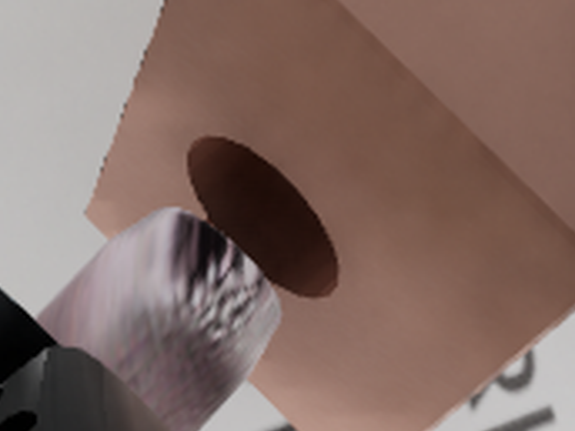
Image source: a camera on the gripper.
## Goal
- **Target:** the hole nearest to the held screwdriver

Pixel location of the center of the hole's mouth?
(261, 218)
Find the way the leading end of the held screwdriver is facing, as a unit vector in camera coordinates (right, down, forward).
[0.66, -0.72, 0.22]
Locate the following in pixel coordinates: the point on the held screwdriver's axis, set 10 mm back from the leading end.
(163, 325)
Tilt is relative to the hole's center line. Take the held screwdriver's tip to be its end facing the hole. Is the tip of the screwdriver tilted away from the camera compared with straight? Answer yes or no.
no
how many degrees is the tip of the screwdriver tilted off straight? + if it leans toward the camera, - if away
+9°
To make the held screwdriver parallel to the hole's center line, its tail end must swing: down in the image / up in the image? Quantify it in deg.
Up, 5°
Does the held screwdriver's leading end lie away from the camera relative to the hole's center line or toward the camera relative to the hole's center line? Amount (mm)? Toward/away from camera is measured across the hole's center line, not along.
Toward, 0.1 mm
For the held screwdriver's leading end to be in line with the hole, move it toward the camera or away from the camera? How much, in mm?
Away, 0.1 mm
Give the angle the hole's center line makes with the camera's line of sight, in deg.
65°
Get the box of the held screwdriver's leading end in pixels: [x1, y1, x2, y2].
[173, 196, 290, 307]
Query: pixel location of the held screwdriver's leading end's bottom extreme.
(289, 307)
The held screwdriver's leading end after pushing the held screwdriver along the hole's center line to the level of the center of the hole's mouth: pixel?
(265, 222)
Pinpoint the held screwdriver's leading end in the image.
(231, 252)
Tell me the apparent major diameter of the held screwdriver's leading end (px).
157 px
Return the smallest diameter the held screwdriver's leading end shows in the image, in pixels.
39 px
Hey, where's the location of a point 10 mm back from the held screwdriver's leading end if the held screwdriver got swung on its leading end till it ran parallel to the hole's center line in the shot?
(161, 316)
